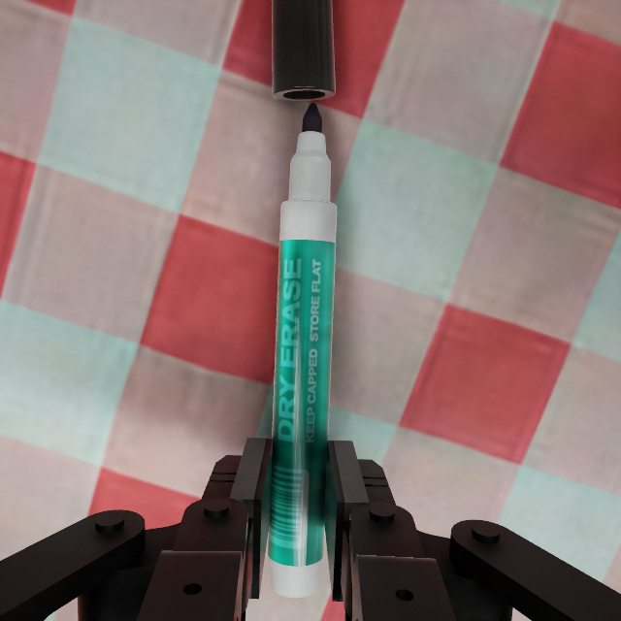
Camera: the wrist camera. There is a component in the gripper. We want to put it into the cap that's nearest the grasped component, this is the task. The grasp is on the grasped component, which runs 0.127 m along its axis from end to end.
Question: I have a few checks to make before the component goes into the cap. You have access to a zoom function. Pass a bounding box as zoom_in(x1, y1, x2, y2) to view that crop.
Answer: zoom_in(240, 70, 410, 240)
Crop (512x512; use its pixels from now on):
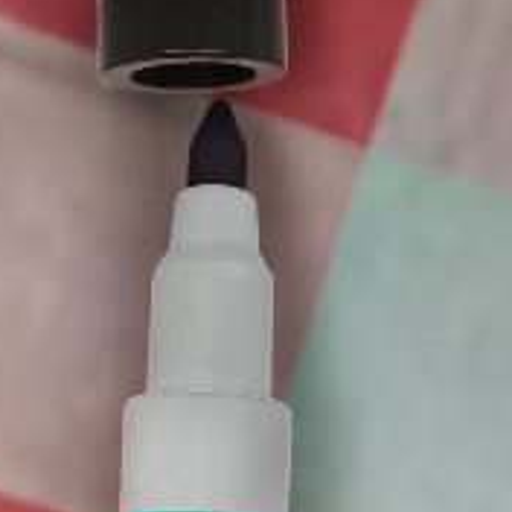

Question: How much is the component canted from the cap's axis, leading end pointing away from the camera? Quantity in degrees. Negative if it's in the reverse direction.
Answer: 8.9

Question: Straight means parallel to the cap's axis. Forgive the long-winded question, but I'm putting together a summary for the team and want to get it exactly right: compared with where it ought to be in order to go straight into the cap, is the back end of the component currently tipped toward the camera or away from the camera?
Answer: Toward

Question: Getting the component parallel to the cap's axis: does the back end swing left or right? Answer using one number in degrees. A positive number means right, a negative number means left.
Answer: 3.5

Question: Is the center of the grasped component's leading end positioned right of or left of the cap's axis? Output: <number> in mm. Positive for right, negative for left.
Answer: 2.3

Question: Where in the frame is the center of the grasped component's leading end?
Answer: (220,101)

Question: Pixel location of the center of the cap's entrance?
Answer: (193,76)

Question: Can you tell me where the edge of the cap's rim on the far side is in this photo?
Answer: (194,88)

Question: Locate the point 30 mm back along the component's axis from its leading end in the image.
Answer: (206,449)

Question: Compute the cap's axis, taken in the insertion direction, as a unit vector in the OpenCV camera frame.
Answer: [-0.02, -0.98, -0.17]

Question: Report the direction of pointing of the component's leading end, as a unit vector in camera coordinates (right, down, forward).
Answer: [0.04, -1.00, -0.02]

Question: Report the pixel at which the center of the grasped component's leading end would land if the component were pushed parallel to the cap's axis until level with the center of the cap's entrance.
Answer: (219,75)

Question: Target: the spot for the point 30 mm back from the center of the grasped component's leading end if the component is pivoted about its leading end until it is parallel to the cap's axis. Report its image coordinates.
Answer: (227,452)
